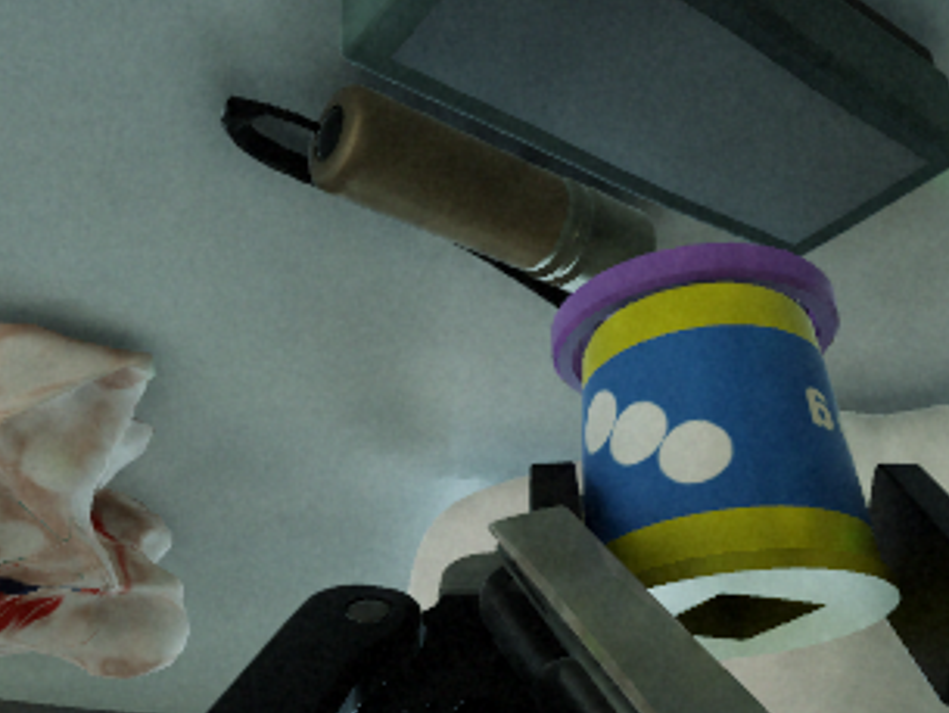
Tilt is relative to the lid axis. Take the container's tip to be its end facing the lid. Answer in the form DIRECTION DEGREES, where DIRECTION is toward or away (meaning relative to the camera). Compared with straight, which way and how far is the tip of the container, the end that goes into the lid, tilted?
away 2

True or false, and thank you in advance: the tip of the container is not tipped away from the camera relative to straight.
False

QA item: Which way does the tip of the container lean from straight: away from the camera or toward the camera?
The tip leans 2° away from the camera.

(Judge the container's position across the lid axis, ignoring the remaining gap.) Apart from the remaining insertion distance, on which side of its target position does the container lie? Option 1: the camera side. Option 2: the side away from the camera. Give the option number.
1

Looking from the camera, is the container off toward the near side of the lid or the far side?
Near side
